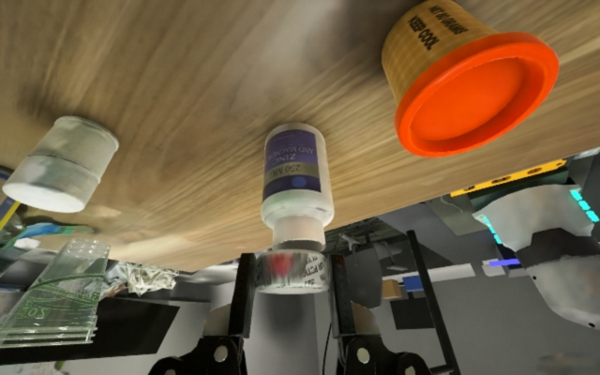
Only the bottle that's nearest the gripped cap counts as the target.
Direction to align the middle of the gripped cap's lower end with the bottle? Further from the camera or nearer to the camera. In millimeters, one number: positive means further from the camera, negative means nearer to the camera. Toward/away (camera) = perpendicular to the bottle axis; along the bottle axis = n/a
-1.4
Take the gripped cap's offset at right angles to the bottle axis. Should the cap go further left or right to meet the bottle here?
right
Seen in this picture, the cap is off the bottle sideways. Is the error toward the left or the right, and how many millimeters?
Toward the left, 4.7 mm
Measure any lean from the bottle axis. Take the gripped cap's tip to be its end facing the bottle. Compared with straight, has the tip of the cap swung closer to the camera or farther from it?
closer
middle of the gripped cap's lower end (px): (291,256)
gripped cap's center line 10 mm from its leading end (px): (291,275)
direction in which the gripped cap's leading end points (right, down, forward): [-0.02, -0.87, 0.49]
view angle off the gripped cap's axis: 78°
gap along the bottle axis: 4.1 mm
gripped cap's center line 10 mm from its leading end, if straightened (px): (291,275)
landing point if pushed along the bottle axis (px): (291,249)
